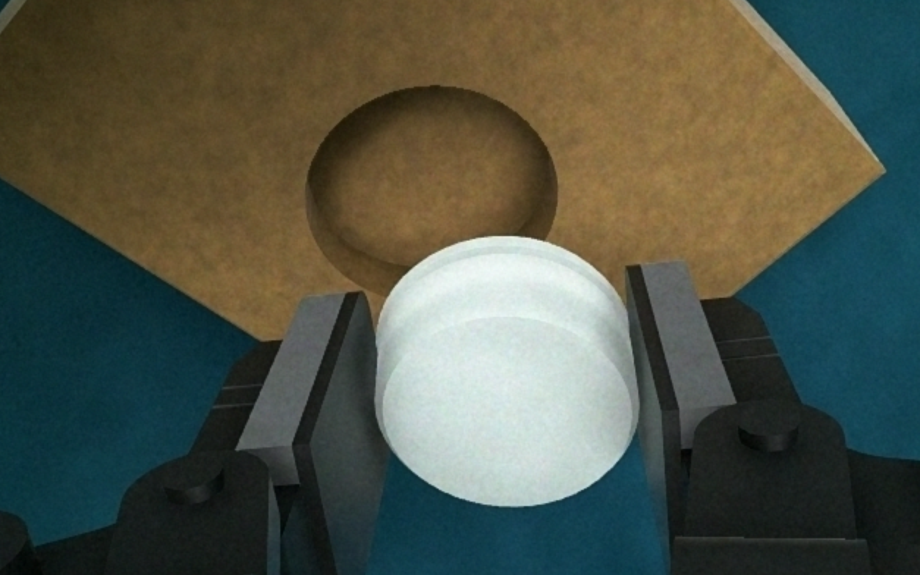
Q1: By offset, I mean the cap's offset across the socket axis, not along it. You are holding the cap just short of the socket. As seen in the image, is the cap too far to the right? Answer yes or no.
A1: Yes

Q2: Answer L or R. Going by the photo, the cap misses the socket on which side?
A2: R

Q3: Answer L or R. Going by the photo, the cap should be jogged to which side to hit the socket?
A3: L

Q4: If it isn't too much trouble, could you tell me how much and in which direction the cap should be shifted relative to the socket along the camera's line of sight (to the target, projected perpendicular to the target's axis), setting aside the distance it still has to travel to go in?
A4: 1.8 mm toward the camera

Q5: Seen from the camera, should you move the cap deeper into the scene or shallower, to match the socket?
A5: Shallower

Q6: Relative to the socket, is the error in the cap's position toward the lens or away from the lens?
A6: Away from the lens

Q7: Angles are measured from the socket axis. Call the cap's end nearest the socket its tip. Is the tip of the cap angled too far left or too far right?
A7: Too far right

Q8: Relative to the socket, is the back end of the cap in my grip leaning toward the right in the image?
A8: No

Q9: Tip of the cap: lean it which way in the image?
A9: Left

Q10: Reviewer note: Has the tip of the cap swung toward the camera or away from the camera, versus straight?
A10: The tip has swung 4° away from the camera.
